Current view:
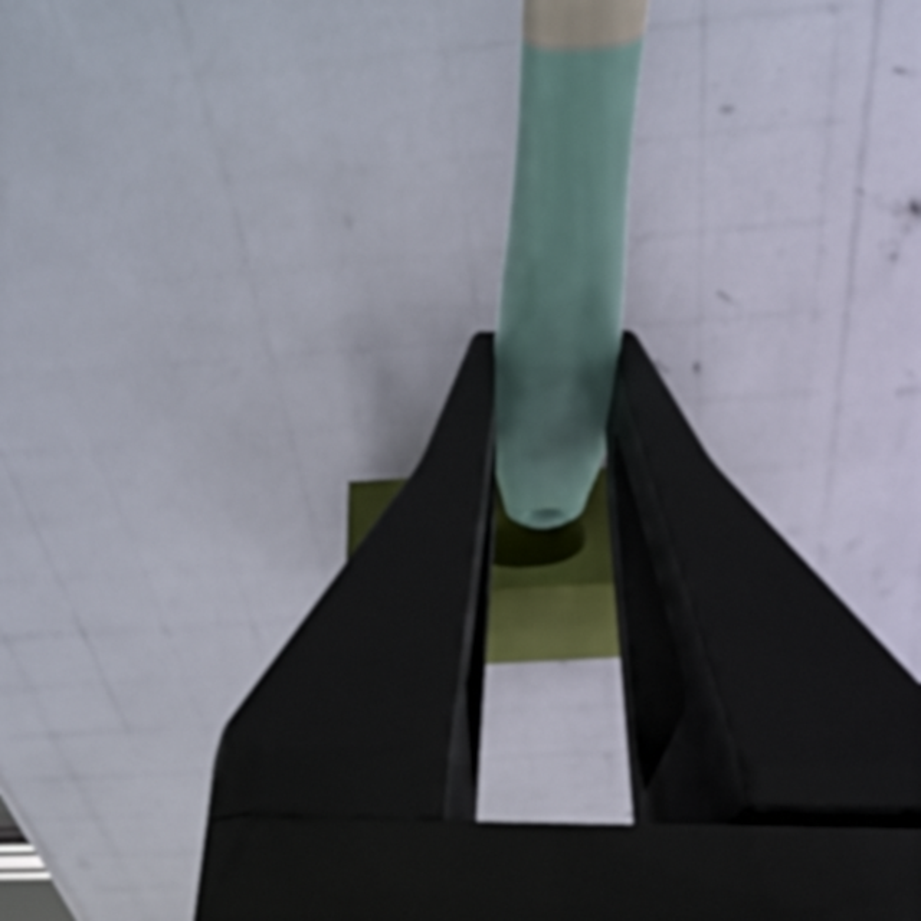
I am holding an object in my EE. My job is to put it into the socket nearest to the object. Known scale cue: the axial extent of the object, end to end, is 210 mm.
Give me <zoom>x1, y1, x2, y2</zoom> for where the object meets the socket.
<zoom>360, 280, 770, 690</zoom>
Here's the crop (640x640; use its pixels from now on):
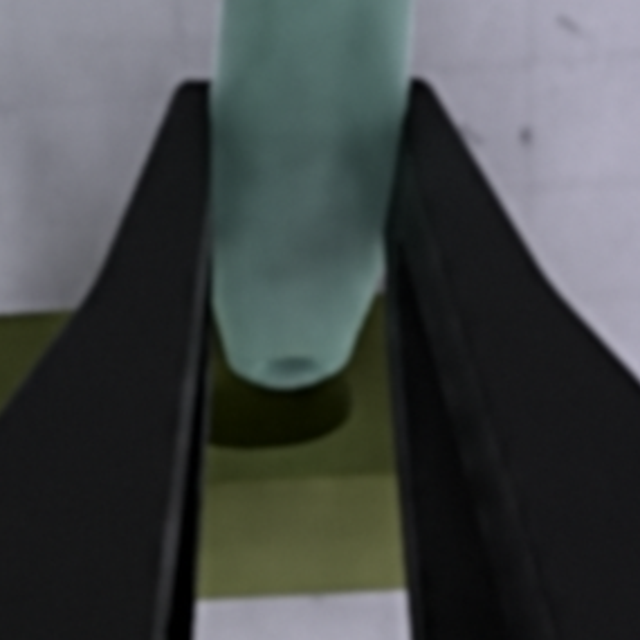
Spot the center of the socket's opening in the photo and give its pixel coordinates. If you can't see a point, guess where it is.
[260, 403]
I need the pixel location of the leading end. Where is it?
[285, 375]
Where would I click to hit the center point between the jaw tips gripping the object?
[300, 121]
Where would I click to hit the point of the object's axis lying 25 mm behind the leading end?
[294, 277]
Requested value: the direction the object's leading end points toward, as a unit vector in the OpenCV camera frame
[0.04, 0.48, 0.88]
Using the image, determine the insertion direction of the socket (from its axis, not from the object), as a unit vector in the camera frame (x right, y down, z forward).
[0.04, 0.51, 0.86]
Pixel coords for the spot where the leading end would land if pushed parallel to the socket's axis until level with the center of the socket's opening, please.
[284, 388]
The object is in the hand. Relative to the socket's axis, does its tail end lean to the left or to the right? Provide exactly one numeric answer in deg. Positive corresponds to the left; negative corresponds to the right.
0
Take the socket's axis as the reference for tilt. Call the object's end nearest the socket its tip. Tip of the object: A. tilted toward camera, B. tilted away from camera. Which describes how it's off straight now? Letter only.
B
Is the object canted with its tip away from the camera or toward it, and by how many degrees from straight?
Tip away from the camera, 2°
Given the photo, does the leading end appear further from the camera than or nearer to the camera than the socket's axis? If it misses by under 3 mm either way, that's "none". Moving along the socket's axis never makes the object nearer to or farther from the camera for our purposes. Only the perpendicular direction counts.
none
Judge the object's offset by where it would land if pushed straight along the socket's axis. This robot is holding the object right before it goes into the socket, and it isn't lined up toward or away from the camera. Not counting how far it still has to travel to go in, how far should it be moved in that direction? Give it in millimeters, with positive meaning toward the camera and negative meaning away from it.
+2.2 mm
